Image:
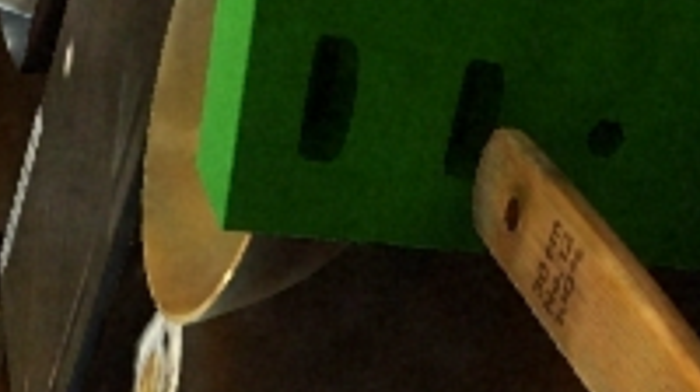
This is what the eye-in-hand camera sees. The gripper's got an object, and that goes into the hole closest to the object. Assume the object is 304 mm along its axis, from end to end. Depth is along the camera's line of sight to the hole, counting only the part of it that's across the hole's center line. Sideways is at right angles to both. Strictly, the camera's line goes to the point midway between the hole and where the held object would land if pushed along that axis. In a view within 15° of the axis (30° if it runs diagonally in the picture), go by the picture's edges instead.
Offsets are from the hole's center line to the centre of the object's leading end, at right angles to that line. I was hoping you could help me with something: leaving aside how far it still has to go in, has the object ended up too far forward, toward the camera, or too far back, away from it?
back
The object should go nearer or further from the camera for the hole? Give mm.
Nearer, 8 mm.
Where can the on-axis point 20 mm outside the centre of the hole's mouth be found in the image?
[509, 166]
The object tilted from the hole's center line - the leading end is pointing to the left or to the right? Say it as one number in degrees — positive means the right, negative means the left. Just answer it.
-1
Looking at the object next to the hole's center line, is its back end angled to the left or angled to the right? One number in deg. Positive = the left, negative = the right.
-1
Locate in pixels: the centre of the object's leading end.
[493, 171]
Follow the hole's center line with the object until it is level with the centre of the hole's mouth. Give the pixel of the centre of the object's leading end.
[484, 160]
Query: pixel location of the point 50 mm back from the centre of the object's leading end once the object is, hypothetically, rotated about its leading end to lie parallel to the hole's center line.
[587, 302]
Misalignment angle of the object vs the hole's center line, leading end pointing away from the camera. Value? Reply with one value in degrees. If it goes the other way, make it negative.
1
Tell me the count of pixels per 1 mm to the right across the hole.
5.2
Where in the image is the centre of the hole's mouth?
[475, 121]
